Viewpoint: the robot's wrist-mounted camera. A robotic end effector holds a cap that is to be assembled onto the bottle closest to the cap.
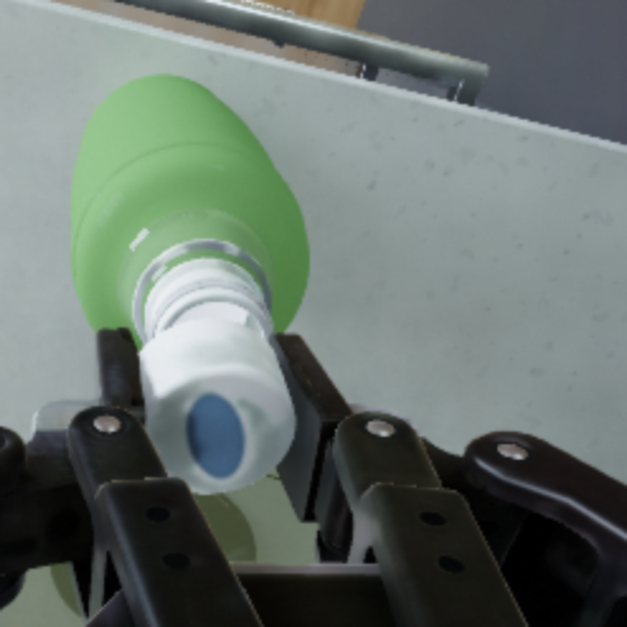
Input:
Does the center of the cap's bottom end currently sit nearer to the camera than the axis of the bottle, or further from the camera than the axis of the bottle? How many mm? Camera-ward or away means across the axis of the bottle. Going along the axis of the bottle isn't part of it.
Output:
nearer, 3.0 mm
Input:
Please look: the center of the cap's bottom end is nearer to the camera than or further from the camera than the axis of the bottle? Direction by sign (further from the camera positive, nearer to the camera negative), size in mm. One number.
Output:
-3.0
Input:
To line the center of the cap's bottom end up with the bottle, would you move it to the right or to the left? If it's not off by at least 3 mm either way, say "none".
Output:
right
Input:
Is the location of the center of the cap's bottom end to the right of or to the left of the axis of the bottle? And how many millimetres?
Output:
left, 4.2 mm
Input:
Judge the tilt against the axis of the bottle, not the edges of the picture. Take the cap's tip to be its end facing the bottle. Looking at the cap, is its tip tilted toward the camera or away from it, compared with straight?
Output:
toward
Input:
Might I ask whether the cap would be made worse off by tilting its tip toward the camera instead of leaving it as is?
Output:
Yes
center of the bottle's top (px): [214, 350]
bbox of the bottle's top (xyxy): [155, 294, 273, 402]
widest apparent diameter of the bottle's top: 119 px
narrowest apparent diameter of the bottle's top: 106 px
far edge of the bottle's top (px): [228, 400]
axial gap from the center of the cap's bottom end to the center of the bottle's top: 19.4 mm
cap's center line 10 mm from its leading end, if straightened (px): [209, 407]
